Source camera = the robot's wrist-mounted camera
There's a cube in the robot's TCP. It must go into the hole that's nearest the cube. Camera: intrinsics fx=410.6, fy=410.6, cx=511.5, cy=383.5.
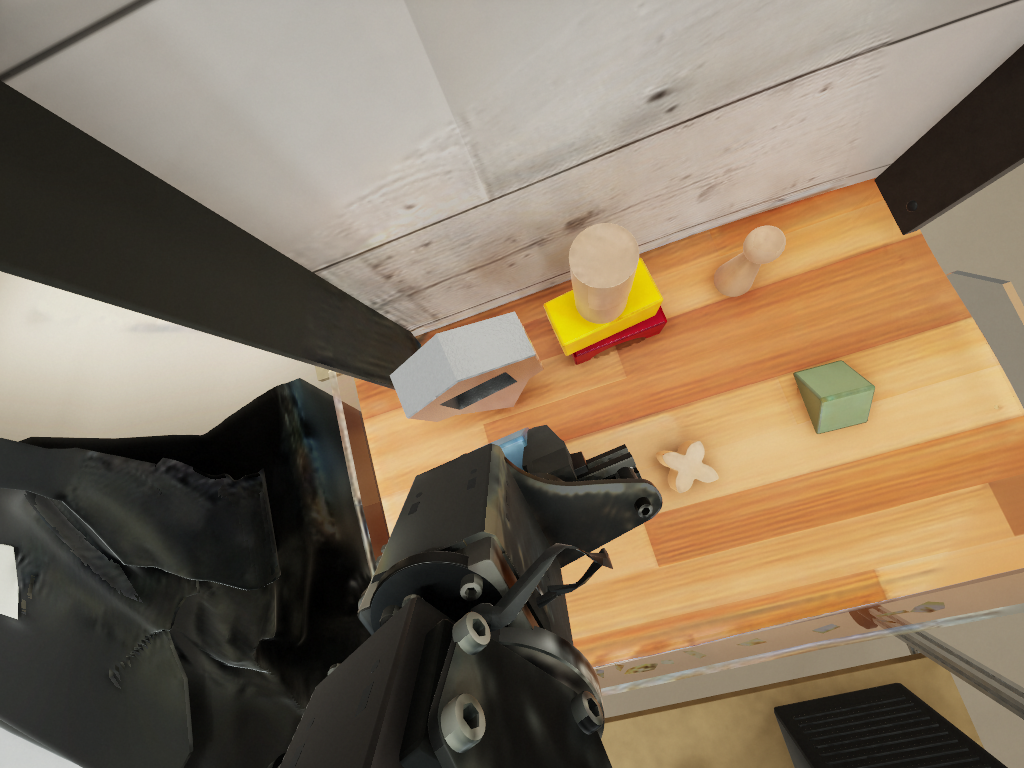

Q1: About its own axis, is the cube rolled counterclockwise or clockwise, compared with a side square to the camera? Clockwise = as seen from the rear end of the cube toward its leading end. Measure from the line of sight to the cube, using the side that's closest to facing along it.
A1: counterclockwise
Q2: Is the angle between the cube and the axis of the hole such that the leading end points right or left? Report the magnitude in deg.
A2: left, 0.3°
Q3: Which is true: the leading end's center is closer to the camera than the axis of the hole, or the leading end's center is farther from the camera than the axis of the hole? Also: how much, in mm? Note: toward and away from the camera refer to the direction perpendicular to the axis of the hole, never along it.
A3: Hard to tell from this view: somewhere between 17 mm closer and 7 mm closer. A closer look or another angle would help.
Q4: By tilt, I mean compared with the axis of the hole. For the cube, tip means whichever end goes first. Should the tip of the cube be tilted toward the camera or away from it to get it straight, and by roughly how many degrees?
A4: Away from the camera, 10.5°
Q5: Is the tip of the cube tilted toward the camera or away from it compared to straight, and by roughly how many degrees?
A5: Toward the camera, 10.5°
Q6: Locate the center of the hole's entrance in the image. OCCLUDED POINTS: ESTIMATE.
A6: (481, 392)
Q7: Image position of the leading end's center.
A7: (494, 443)
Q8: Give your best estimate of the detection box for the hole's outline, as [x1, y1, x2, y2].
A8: [438, 371, 517, 409]
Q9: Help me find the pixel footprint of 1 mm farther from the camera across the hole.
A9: 0.4
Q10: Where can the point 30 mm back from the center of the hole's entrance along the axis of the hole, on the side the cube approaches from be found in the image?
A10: (506, 448)
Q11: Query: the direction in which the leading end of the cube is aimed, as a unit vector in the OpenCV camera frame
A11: [-0.41, -0.91, 0.01]
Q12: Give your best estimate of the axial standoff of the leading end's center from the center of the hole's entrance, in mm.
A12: 27 mm
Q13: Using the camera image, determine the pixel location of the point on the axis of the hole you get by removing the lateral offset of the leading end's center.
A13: (503, 442)
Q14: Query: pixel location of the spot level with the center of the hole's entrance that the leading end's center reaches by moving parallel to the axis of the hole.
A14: (470, 389)
